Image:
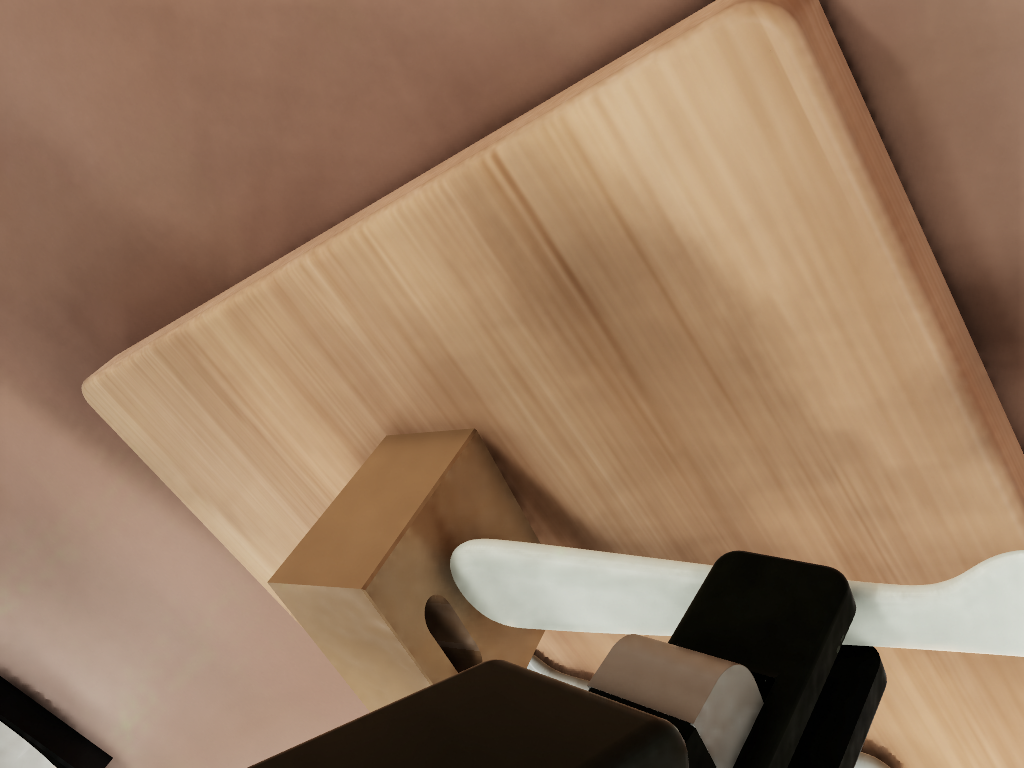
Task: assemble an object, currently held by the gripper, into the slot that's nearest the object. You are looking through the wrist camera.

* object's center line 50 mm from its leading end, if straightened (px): (672, 592)
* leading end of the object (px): (459, 580)

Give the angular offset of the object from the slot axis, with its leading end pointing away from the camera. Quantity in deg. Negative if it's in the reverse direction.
1
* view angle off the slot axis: 51 degrees
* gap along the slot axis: 0.3 mm
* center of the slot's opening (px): (454, 639)
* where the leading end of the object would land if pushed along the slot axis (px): (458, 580)
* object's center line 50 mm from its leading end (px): (669, 599)
